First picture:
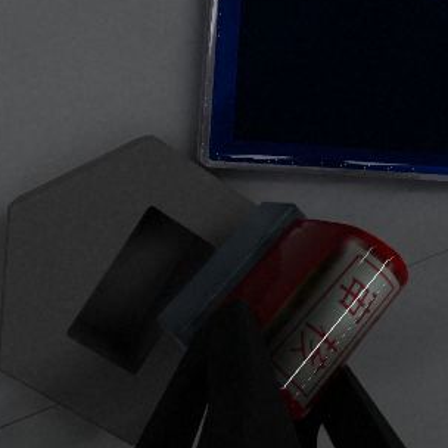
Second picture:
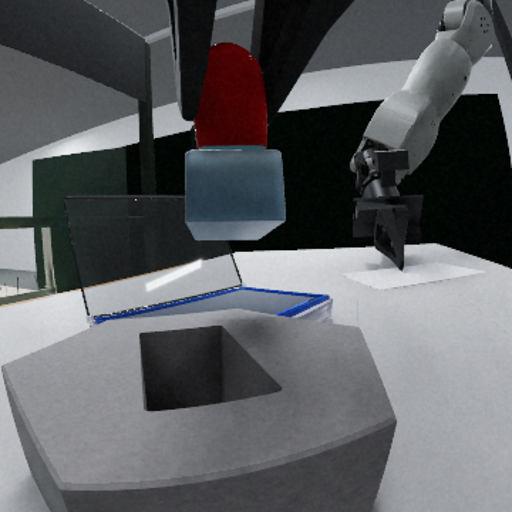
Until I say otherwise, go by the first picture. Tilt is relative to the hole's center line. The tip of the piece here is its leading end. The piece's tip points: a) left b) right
a
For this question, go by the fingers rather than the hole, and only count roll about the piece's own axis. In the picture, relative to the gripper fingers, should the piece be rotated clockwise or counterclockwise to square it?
It should be rotated counterclockwise.
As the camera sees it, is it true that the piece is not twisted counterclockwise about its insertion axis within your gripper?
Yes
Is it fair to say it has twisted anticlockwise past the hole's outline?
No
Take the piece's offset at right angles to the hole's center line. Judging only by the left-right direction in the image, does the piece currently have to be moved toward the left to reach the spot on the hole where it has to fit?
Yes
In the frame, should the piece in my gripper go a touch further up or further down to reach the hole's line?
down
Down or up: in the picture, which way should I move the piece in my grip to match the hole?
down
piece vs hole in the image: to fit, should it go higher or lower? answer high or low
low
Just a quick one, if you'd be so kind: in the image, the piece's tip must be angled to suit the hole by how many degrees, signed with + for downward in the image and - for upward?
-3°
